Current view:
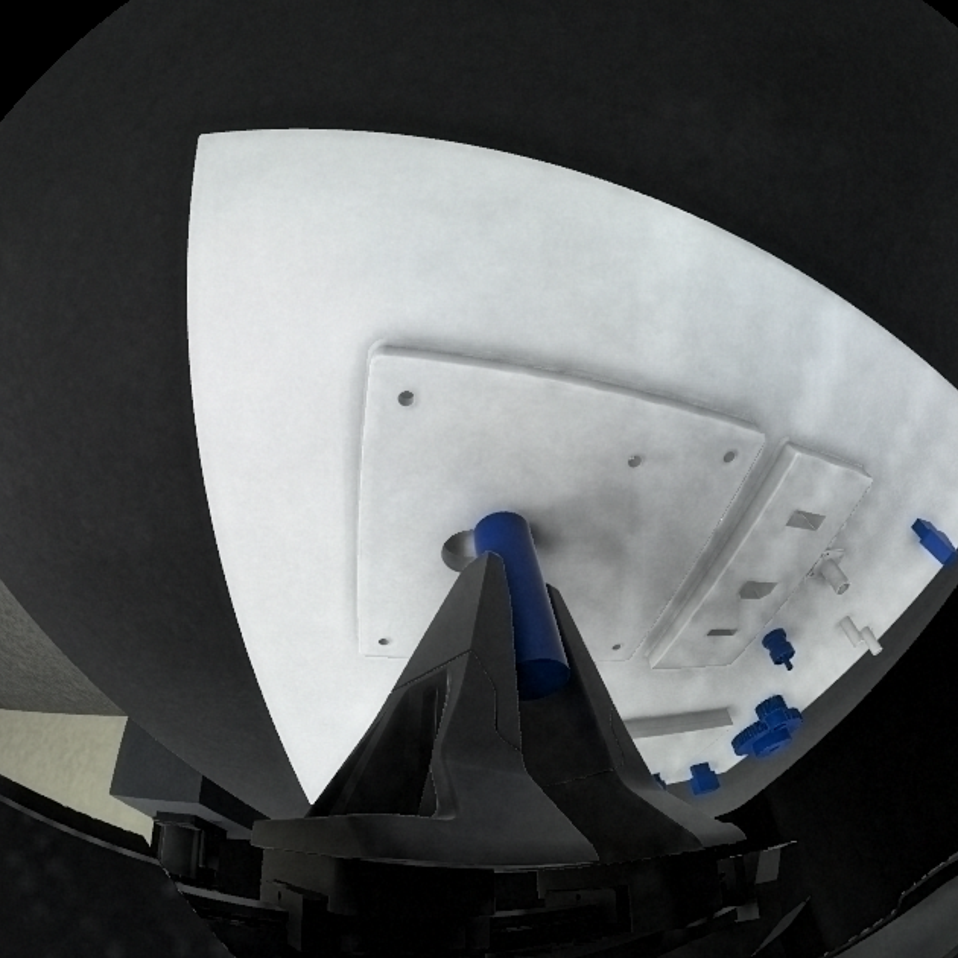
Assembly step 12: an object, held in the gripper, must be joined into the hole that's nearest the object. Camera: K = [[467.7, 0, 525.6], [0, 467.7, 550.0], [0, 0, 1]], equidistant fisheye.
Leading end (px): (501, 533)
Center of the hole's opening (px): (471, 553)
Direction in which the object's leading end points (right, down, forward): [-0.17, -0.66, 0.73]
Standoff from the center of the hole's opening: 0.4 mm
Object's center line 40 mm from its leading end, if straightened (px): (524, 650)
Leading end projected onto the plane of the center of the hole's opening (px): (501, 532)
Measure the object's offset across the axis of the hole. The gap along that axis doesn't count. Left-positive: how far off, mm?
-9.2 mm
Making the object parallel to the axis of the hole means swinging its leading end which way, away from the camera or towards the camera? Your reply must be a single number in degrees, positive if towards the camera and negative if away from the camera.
1
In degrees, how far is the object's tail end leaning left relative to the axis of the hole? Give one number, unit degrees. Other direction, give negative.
-1
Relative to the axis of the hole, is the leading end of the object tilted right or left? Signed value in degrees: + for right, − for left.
-1
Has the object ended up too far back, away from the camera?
No
